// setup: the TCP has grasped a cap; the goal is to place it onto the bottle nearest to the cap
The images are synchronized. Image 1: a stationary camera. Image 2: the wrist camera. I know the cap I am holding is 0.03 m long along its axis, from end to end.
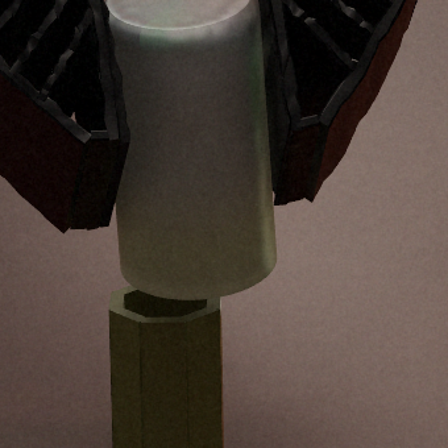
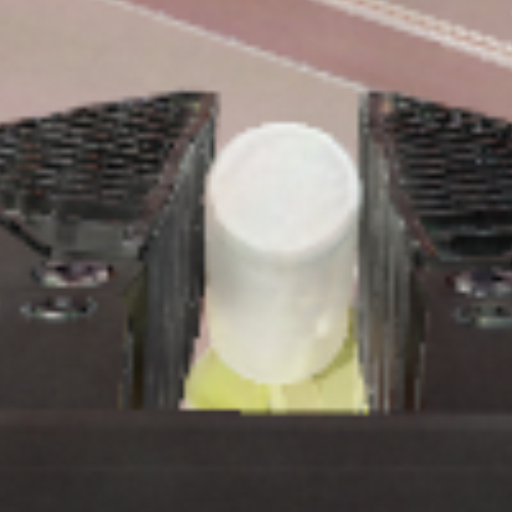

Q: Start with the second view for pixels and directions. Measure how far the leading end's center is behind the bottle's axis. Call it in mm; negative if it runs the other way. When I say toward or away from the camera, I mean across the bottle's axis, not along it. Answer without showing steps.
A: 1
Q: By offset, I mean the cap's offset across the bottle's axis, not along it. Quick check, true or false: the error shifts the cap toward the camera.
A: False
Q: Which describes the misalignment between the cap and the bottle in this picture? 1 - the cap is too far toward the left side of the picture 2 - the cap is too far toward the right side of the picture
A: 1
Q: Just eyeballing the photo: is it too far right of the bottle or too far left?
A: It's too far left.
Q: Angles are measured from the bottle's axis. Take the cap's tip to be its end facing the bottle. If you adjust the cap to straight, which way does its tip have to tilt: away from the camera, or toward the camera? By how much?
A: Away from the camera, 5 degrees
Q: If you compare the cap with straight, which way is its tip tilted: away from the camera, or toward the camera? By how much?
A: Toward the camera, 5 degrees
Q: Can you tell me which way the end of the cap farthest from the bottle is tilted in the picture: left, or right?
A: Right
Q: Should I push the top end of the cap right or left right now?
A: Left
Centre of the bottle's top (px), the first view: [165, 300]
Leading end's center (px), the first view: [198, 261]
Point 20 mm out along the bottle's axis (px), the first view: [161, 119]
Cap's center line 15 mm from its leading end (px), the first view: [188, 131]
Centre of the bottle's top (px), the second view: [310, 330]
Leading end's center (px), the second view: [279, 316]
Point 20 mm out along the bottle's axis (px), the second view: [303, 268]
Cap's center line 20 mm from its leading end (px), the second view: [281, 233]
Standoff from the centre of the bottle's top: 4 mm
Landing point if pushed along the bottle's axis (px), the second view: [281, 328]
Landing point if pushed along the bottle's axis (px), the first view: [199, 299]
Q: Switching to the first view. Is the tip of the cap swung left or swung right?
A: It's swung right.
